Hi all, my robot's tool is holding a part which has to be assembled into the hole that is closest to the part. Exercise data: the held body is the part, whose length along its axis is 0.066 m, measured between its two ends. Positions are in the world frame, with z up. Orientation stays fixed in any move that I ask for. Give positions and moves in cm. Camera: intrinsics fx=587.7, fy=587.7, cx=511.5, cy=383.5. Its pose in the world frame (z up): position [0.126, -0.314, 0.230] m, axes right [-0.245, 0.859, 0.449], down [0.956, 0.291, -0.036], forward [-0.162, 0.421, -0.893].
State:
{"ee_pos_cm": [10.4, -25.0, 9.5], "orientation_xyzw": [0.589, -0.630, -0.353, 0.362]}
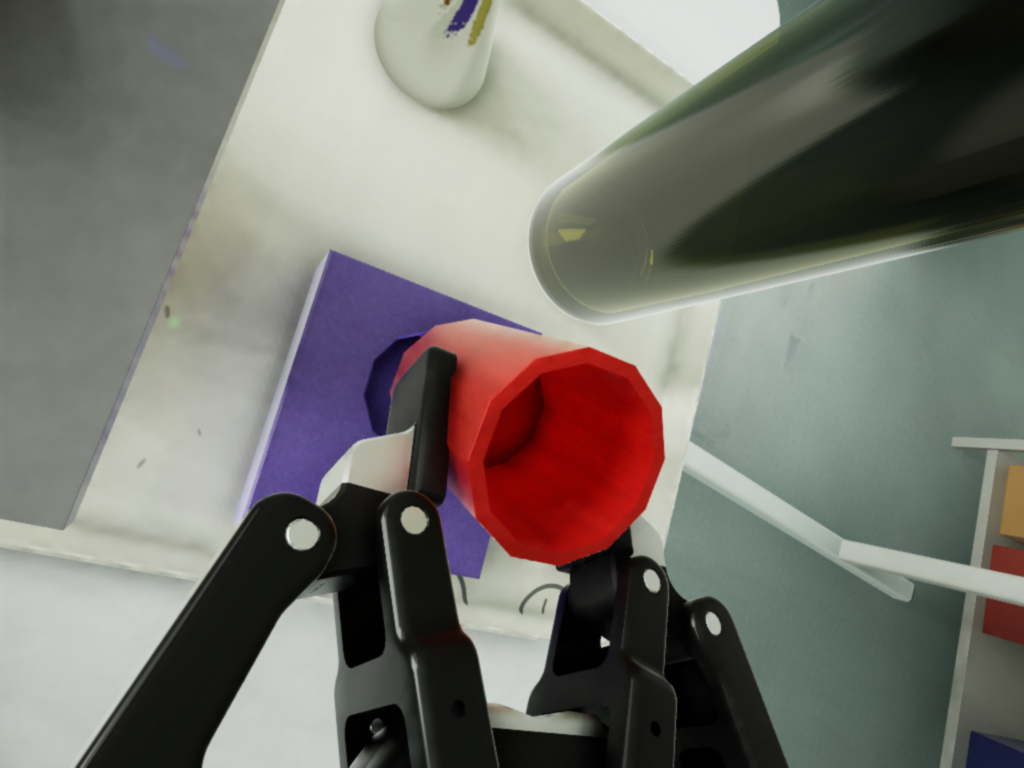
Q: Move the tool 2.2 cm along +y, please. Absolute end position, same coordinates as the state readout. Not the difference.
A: [10.4, -22.8, 9.5]
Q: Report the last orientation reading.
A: [0.589, -0.630, -0.353, 0.362]
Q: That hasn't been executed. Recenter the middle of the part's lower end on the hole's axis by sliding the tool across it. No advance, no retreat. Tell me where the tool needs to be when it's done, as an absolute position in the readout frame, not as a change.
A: [10.4, -25.0, 9.5]
